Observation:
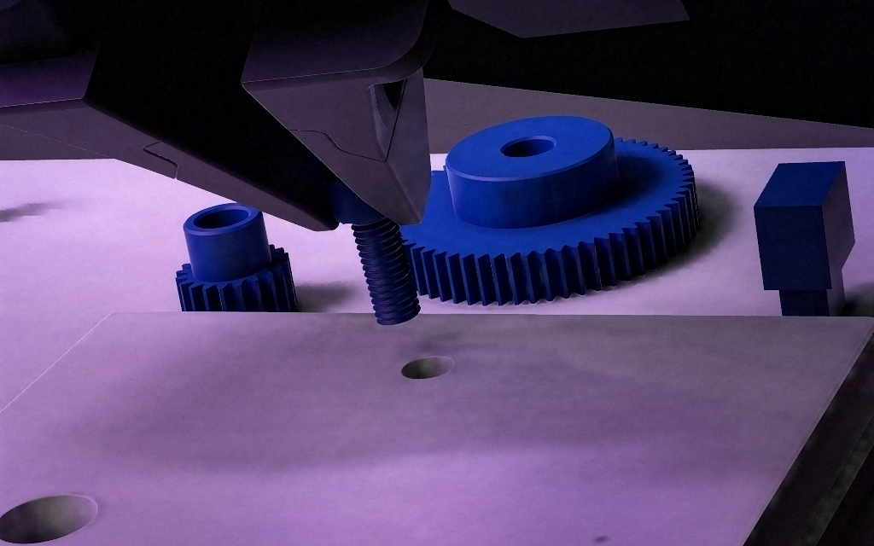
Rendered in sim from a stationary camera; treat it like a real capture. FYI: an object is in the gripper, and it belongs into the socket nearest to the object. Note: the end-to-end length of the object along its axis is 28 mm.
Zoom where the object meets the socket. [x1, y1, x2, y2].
[220, 190, 490, 460]
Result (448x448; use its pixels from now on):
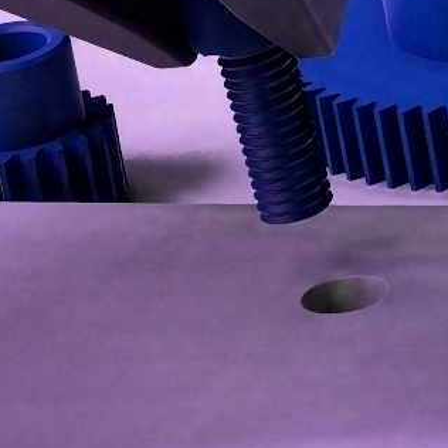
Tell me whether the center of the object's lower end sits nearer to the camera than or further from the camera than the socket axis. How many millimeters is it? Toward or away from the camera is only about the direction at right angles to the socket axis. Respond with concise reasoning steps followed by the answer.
Leading end at (296, 208), socket at (344, 293)
Gap along the axis ≈ 5.7 mm
Pushed straight in, it lands at (305, 257)
Its miss has a component of 42.8 px further from the camera
Scale that way ≈ 3.76 px/mm
Offset = 42.8 / 3.76 = 11.4 mm
Answer: 11.4 mm further
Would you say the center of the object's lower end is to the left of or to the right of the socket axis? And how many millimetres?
3.3 mm left
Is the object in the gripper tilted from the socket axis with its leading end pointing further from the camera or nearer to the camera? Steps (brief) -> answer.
Leading end at (296, 208)
20 mm back along its center line: (250, 34)
If it were straight, that would be at (264, 33)
The difference has a component of 2.0 px further from the camera
At about 3.36 px/mm, that's 2.0 / 3.36 = 0.6 mm
Its top leans asin(0.6 / 20) = 2° that way, so its leading end points nearer to the camera
Answer: nearer
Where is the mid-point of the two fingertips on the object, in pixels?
(247, 36)
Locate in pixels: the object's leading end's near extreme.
(299, 222)
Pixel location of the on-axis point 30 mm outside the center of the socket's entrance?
(295, 26)
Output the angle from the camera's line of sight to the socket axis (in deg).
67
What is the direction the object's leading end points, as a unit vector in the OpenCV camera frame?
[0.23, 0.91, 0.34]
